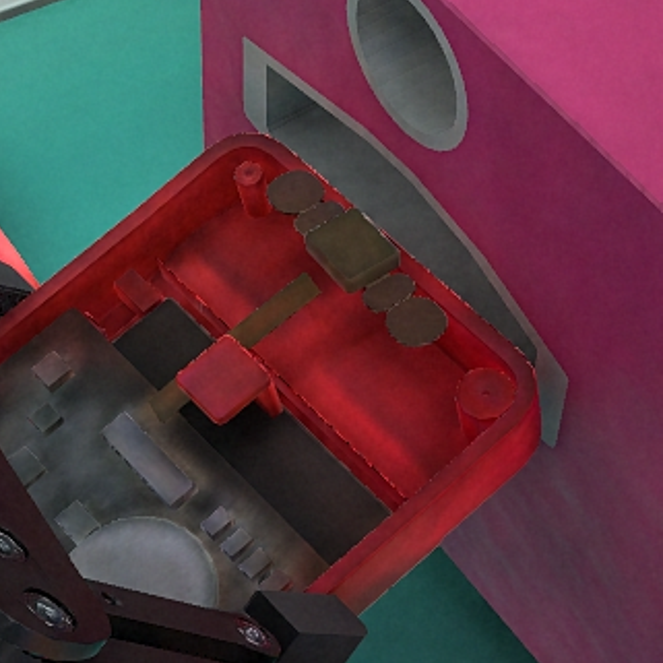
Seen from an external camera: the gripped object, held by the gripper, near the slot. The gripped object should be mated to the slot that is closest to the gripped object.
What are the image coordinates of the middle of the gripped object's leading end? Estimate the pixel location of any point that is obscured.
(400, 258)
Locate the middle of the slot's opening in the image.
(393, 217)
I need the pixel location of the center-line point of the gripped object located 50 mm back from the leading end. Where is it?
(121, 493)
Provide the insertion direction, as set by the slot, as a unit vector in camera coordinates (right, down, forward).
[0.84, -0.43, 0.32]
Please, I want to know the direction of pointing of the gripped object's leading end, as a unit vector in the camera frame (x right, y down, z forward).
[0.76, -0.62, 0.21]
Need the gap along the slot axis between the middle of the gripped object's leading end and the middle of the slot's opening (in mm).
6 mm
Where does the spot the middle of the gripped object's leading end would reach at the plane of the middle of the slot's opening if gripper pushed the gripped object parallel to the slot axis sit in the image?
(437, 238)
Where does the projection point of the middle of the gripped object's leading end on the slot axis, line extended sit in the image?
(357, 236)
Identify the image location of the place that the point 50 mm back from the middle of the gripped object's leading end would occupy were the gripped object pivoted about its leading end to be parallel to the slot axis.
(89, 429)
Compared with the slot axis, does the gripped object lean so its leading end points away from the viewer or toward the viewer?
toward
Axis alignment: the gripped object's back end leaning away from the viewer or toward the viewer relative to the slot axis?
away
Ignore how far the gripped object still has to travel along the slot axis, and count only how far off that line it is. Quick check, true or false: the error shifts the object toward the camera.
True
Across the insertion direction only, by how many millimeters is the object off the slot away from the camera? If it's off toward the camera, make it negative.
-10 mm
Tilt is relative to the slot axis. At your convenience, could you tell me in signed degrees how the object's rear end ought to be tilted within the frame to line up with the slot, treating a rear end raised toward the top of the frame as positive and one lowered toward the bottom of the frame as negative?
+11.0°
